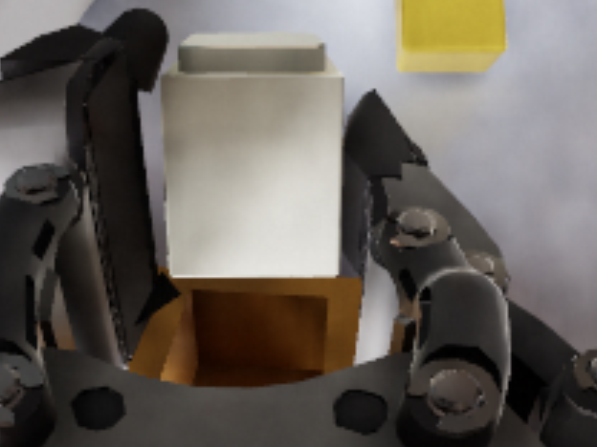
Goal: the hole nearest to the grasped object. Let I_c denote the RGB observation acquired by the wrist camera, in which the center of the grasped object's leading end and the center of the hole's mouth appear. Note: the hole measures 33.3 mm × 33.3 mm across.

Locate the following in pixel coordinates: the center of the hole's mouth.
[249, 339]
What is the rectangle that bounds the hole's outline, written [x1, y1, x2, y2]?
[158, 288, 328, 398]
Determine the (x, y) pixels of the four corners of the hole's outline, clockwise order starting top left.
[190, 288], [328, 296], [321, 398], [158, 385]
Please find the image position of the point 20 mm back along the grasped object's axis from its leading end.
[253, 148]
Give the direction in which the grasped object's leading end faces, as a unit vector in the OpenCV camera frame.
[0.00, 0.98, 0.20]
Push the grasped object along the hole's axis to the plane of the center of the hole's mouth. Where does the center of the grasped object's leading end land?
[258, 340]
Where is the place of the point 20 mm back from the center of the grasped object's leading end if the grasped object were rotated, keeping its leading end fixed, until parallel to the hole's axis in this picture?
[251, 157]
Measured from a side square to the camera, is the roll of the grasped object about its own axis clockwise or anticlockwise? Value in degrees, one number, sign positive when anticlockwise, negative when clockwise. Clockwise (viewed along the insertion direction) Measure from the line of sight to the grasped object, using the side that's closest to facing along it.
-0.8
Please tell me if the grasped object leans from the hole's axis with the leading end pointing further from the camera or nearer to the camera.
nearer
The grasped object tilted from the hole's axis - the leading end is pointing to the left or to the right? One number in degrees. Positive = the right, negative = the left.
-1.3
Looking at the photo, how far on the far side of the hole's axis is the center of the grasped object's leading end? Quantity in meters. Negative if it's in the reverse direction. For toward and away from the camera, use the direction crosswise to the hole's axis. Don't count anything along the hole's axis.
-0.0005
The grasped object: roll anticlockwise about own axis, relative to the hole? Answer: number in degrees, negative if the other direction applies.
+7.3
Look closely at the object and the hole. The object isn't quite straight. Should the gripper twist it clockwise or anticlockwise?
clockwise
